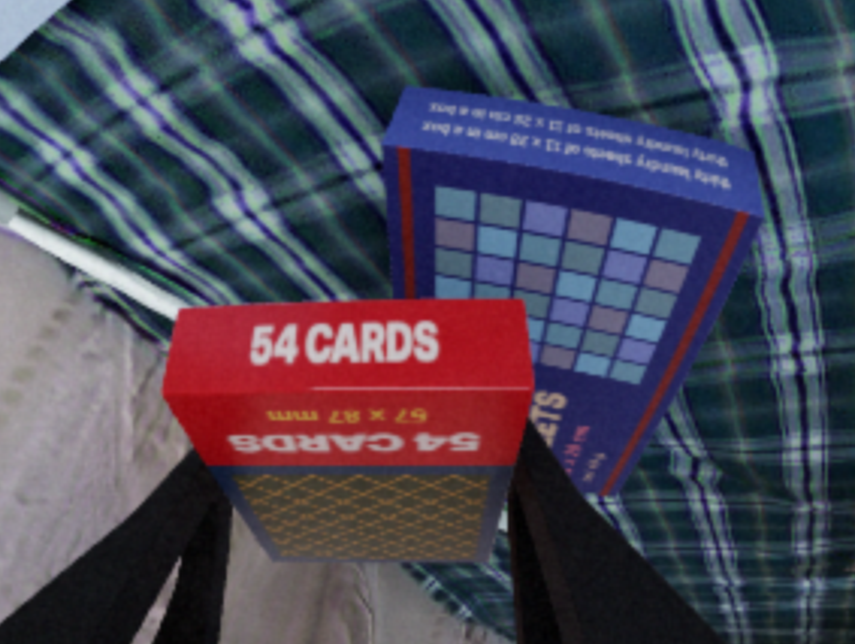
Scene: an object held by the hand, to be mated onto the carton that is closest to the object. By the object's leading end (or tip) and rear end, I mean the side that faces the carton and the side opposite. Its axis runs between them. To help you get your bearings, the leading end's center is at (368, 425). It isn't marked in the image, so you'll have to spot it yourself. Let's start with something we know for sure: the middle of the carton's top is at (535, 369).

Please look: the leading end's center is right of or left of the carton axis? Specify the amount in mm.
33.2 mm left
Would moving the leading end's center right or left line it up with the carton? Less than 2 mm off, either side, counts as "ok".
Right
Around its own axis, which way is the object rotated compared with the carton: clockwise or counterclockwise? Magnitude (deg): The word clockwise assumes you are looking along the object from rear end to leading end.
0 degrees
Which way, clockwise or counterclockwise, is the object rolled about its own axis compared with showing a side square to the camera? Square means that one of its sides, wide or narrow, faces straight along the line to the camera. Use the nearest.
Counterclockwise
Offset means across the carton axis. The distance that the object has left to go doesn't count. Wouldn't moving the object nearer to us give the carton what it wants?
Yes
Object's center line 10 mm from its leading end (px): (366, 467)
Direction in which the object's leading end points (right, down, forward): [0.05, -0.90, 0.44]
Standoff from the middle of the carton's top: 22.2 mm
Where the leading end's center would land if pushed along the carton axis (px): (393, 344)
